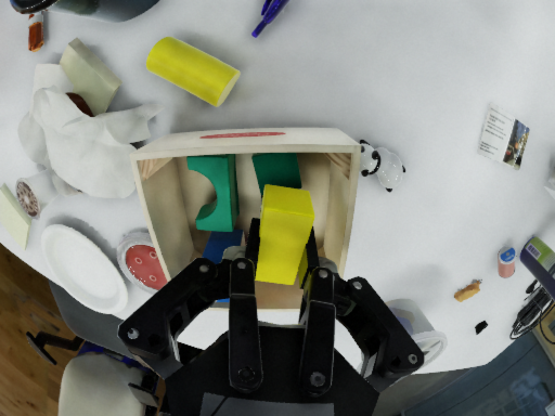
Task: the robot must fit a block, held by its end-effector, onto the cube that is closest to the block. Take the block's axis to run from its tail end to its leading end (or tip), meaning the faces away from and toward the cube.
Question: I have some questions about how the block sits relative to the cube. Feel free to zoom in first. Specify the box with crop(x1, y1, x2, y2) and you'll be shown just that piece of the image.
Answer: crop(220, 150, 340, 270)
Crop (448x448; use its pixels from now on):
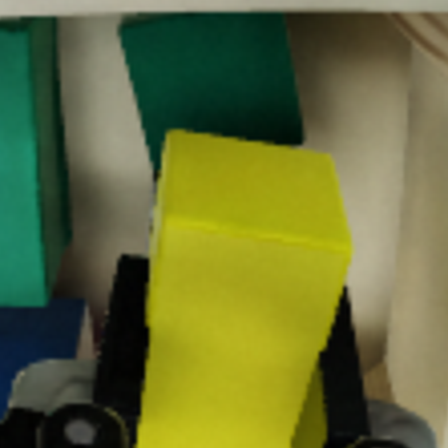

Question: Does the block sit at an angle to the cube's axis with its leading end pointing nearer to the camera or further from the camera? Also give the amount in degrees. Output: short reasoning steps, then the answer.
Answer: If it were straight, the block would be seen about 32° from end-on
It's seen about 37° from end-on
Its tail end leans 37 - 32 = 5° further from the camera, so its leading end points nearer to the camera
So: nearer, 5 degrees

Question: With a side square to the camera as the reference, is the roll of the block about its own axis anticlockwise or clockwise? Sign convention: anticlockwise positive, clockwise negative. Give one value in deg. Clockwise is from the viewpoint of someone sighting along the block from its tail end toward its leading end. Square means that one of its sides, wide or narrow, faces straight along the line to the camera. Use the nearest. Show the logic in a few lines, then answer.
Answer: Across its leading end, its midline runs from (146, 267) to (298, 289)
Square to the camera, that would run from (146, 275) to (300, 280)
So it's rolled about 8° clockwise
So: -8

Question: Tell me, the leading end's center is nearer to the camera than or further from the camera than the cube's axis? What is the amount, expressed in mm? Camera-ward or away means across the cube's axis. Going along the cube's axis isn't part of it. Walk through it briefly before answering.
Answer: Leading end at (223, 278), cube at (221, 259)
Gap along the axis ≈ 6.6 mm
Pushed straight on, it lands at (222, 260)
Its miss has a component of 1.5 px further from the camera
Scale that way ≈ 4.44 px/mm
Offset = 1.5 / 4.44 = 0.3 mm
So: further, 0.3 mm

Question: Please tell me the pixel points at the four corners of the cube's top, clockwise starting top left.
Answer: (151, 177), (315, 198), (285, 332), (135, 314)

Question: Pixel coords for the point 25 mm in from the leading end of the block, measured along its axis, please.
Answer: (220, 368)

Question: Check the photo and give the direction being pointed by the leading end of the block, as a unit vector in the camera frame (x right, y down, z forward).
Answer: [0.03, -0.54, 0.84]

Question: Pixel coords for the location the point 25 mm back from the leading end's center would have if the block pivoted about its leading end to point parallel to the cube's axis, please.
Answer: (224, 358)

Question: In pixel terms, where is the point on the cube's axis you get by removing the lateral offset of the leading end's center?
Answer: (222, 276)
